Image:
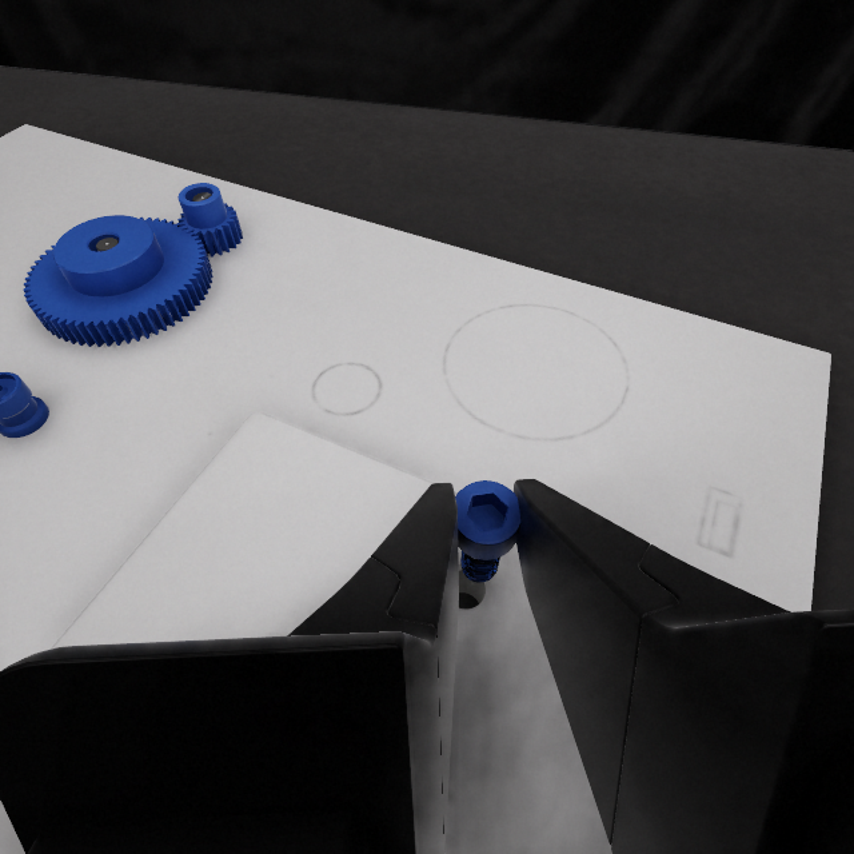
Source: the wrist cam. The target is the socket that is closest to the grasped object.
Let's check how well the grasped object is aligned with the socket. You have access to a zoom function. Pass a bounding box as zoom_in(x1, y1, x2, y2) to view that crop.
zoom_in(390, 460, 550, 620)
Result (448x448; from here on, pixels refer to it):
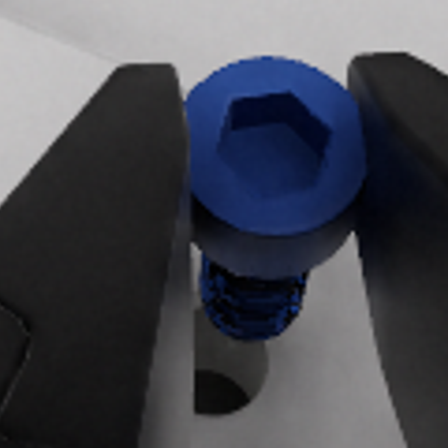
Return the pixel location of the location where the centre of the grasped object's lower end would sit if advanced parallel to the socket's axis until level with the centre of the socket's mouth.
(246, 318)
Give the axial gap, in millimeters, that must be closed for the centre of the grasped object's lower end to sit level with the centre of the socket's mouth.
6 mm
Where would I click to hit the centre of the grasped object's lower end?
(250, 290)
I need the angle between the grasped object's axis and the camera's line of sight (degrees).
20
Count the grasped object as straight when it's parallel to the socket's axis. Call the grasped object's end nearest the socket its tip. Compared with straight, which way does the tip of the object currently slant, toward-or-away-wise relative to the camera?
Away from the camera
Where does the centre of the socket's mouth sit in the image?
(211, 360)
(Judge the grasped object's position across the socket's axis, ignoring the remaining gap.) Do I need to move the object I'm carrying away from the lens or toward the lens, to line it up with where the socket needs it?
I need to move it toward the lens.
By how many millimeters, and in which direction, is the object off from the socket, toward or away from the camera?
4 mm away from the camera
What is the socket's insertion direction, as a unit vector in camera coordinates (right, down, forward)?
[0.01, 0.60, 0.80]
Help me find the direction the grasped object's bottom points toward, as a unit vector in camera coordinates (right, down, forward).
[0.03, 0.55, 0.84]
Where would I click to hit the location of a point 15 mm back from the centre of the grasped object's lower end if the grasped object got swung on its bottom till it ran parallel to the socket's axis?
(264, 205)
